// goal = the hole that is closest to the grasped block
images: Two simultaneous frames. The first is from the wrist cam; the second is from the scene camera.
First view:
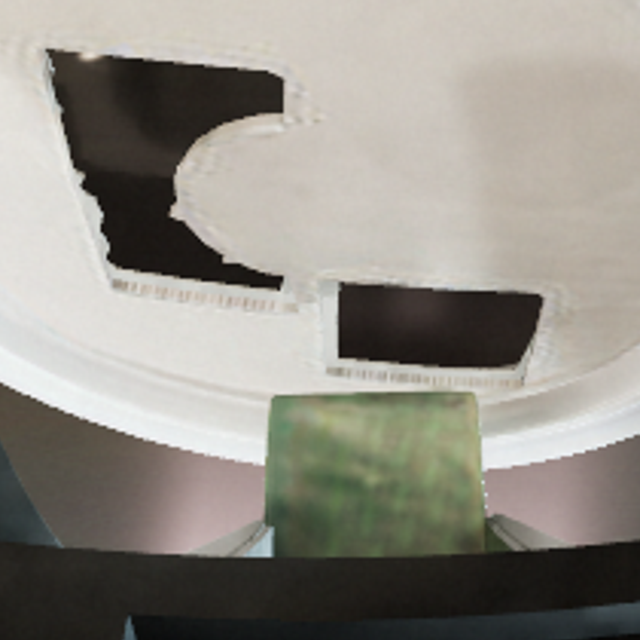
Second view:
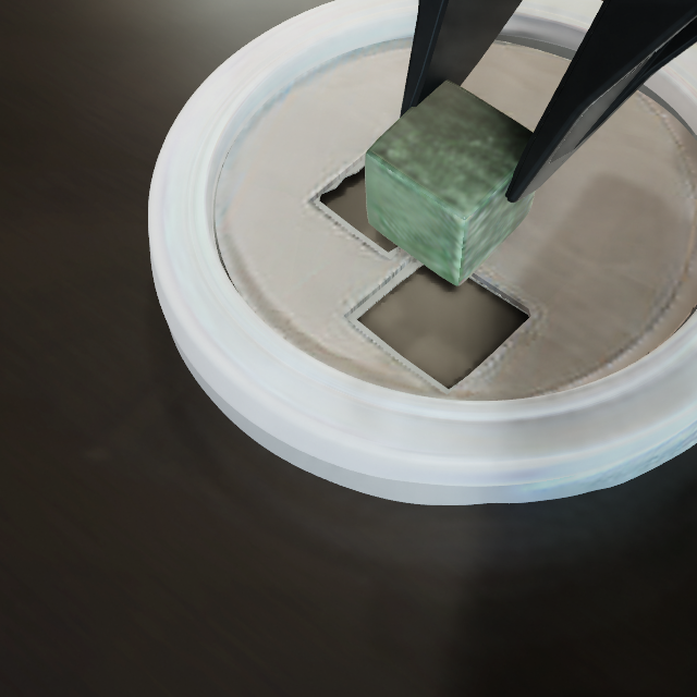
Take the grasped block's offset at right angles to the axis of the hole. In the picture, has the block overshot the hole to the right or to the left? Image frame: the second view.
It has overshot to the right.
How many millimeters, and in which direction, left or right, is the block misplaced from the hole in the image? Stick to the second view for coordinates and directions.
2 mm, right
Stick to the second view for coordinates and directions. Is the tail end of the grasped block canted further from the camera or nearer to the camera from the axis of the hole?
nearer
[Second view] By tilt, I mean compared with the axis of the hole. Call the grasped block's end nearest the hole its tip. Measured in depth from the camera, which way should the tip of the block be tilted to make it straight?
Toward the camera
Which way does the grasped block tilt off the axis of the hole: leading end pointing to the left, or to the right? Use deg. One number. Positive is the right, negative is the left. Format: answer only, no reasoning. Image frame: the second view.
-1
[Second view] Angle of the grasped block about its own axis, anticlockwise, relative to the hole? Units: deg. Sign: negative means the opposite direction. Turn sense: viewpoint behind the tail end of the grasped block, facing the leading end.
1
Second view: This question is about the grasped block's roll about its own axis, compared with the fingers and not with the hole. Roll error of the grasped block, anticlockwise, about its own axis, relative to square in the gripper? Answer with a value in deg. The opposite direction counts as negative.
1
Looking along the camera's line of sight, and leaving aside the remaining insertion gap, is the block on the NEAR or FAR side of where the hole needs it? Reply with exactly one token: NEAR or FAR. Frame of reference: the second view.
FAR
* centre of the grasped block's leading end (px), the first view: (375, 423)
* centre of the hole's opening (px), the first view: (428, 339)
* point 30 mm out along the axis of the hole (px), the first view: (416, 500)
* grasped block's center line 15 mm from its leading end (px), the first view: (376, 515)
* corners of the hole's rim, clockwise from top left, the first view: (317, 279), (547, 292), (525, 389), (325, 376)
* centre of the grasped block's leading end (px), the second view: (448, 219)
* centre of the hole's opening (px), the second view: (437, 315)
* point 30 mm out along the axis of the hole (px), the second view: (440, 240)
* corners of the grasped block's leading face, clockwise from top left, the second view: (365, 224), (439, 152), (532, 213), (458, 291)
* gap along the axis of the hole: 22 mm
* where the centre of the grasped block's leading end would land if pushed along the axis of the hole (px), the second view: (446, 274)
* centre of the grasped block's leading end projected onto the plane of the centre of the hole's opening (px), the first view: (387, 302)
